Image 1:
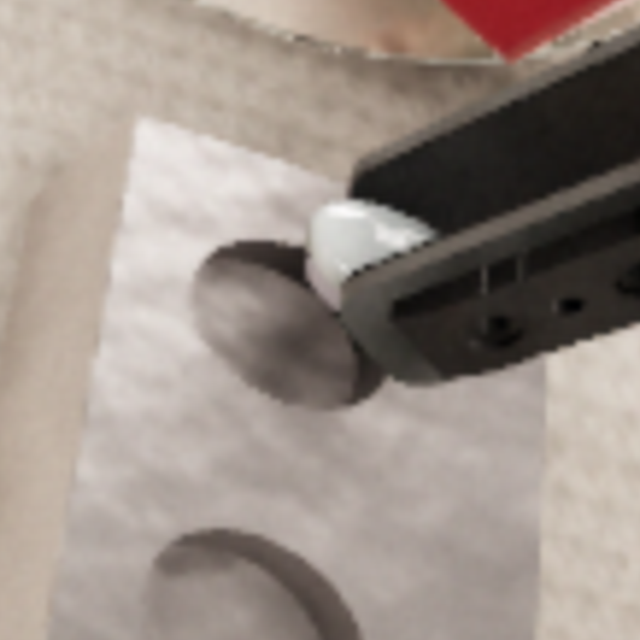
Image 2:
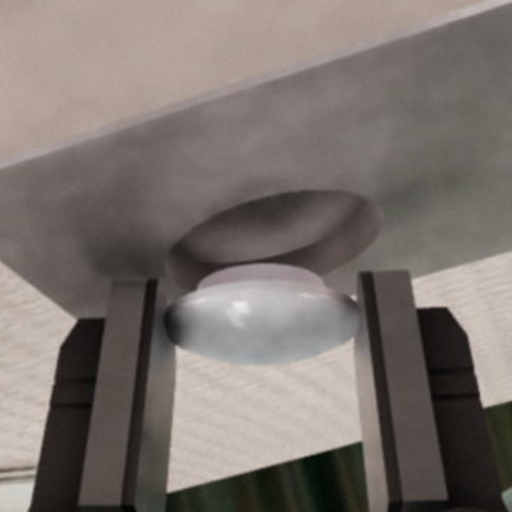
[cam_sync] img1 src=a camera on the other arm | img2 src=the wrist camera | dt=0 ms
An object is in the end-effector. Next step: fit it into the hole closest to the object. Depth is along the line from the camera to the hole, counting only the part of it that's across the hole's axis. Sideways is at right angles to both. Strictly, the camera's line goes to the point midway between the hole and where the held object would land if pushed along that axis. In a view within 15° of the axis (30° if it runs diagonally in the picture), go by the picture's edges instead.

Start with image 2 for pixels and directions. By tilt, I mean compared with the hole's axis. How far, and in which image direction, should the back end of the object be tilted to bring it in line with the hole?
10.7° to the right
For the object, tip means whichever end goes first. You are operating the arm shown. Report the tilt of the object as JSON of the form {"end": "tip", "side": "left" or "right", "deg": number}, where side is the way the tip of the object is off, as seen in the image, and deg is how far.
{"end": "tip", "side": "right", "deg": 10.7}
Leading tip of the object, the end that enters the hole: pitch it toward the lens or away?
Toward the lens
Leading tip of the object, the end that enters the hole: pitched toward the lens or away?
Away
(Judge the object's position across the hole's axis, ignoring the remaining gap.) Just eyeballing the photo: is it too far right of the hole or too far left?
It's too far left.
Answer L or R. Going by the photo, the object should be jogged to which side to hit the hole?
R
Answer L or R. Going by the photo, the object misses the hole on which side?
L
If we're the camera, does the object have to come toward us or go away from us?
away from us
